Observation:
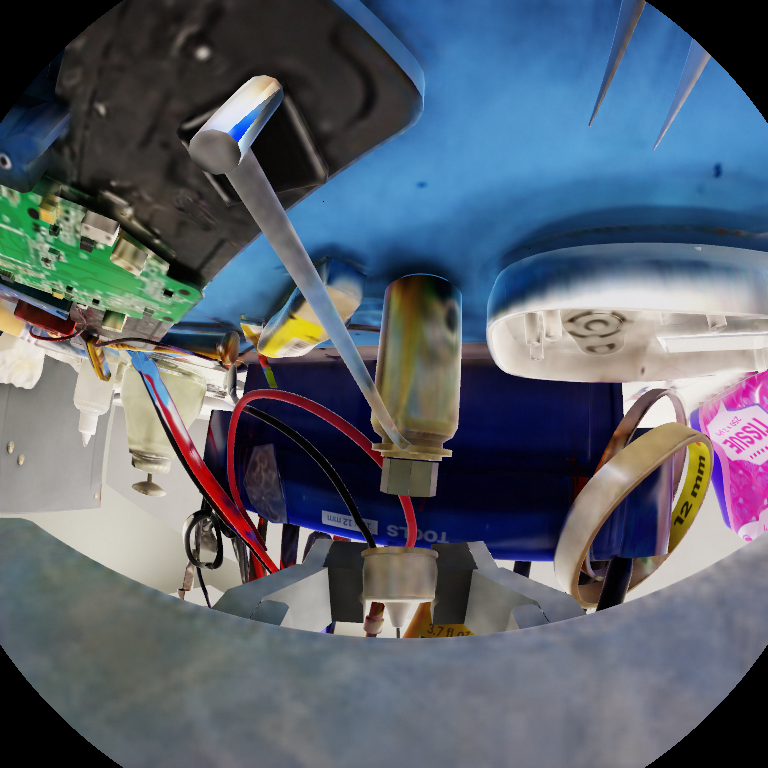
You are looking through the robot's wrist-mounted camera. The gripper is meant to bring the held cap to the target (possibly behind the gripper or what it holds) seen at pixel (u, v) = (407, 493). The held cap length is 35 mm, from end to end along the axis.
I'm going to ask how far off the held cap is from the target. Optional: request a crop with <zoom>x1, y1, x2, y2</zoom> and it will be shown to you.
<zoom>320, 470, 520, 670</zoom>
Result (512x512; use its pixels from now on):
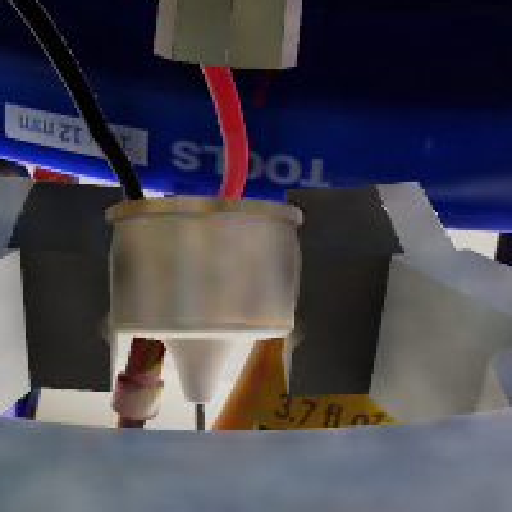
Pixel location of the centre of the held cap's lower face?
(204, 216)
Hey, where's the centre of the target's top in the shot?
(224, 60)
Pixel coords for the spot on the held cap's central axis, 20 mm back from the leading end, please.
(198, 409)
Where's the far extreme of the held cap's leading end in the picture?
(206, 233)
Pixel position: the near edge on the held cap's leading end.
(201, 195)
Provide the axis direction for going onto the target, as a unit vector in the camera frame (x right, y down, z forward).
[0.10, -0.97, 0.24]
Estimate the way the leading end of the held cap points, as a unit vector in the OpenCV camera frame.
[0.04, -0.75, 0.67]
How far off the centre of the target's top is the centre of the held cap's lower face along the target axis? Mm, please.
16.6 mm
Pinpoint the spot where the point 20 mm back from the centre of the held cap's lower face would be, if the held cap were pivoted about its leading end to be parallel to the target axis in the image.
(183, 385)
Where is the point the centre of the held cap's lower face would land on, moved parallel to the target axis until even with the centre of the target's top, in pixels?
(221, 58)
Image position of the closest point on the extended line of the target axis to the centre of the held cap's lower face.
(207, 222)
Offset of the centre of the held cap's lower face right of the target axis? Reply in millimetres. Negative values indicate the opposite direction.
-0.4
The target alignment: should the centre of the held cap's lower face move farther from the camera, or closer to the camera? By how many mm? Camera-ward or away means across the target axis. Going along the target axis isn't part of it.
Hard to tell from this view: probably between 7.0 mm closer and 5.0 mm farther. I'd look again from closer, or from another side.
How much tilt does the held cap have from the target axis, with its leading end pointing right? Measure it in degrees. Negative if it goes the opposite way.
-5
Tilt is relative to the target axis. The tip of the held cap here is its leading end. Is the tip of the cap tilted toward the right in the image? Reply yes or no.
no
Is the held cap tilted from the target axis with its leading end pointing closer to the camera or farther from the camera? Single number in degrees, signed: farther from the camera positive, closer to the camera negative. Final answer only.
28
